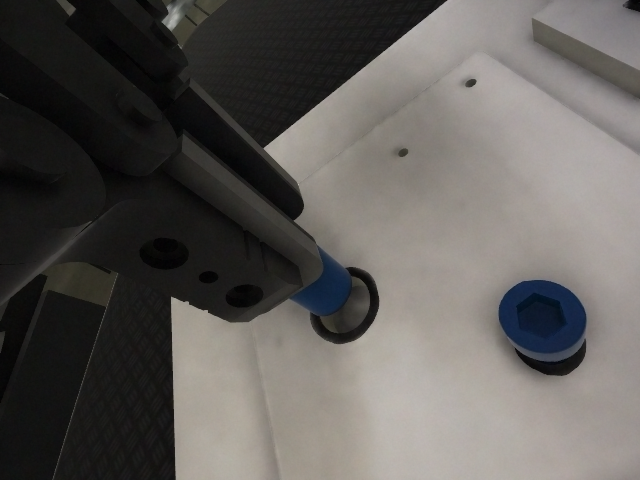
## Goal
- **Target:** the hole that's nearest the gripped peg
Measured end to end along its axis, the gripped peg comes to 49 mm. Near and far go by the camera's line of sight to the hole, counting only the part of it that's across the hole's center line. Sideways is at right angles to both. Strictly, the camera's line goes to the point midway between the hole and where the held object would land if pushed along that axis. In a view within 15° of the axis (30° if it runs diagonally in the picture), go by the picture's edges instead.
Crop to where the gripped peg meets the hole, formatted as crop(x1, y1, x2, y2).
crop(270, 250, 390, 370)
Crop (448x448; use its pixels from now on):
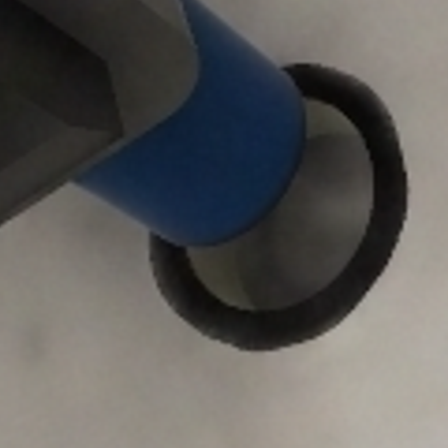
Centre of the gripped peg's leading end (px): (222, 152)
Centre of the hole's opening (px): (272, 199)
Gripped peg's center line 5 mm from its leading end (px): (184, 125)
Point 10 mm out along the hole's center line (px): (204, 157)
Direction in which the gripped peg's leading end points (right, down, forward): [0.57, 0.49, 0.66]
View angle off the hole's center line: 34°
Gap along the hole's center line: 4.4 mm
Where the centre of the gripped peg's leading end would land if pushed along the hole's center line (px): (250, 170)

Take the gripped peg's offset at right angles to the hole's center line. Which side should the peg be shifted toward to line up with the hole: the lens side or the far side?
the lens side

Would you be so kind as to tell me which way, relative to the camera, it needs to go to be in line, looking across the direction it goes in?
Toward the camera

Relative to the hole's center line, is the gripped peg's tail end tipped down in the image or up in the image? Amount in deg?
Up, 2°

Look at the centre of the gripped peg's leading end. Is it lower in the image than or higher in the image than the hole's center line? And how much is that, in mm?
Higher, 1.0 mm

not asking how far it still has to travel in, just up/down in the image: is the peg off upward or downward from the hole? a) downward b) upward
b

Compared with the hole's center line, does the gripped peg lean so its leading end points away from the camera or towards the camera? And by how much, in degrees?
Towards, 6°
